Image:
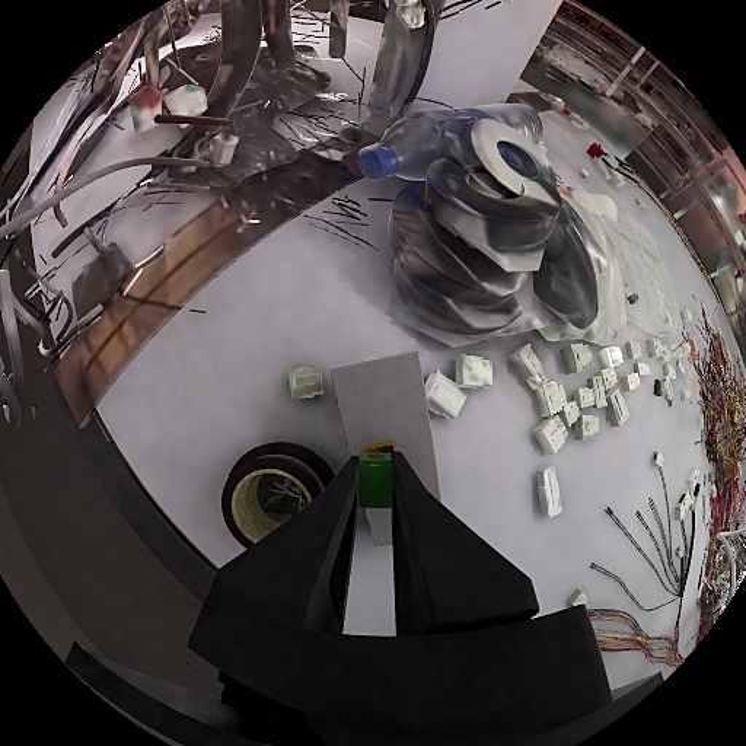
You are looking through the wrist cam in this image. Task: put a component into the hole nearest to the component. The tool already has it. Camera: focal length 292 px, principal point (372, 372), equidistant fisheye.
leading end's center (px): (375, 474)
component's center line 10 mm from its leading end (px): (374, 487)
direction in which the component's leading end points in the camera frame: [0.03, -0.14, 0.99]
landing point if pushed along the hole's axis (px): (374, 464)
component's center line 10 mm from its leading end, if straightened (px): (376, 487)
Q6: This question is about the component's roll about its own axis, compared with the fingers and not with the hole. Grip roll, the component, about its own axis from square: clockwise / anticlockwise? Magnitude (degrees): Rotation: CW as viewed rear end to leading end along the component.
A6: 1° anticlockwise
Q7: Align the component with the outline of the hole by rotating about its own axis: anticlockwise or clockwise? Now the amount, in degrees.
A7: 11° anticlockwise
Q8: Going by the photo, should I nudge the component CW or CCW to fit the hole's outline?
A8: Nudge it 11° CCW.
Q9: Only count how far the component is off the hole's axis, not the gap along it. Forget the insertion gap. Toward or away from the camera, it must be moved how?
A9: Away from the camera
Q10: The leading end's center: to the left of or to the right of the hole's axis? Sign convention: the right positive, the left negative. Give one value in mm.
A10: -3.2
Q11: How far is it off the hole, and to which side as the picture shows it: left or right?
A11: 3.2 mm to the left
